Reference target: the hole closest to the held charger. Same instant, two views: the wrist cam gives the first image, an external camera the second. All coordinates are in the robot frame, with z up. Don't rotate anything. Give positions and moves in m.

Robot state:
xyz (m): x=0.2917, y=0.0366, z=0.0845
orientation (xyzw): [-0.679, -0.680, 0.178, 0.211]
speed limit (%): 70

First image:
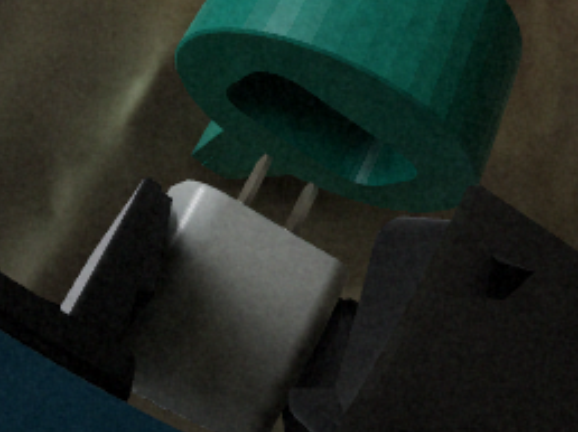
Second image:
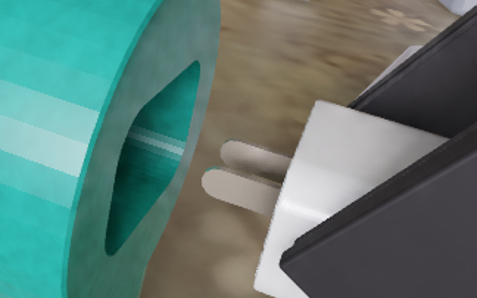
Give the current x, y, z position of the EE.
x=0.2917, y=0.0366, z=0.0845
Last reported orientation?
[-0.679, -0.680, 0.178, 0.211]
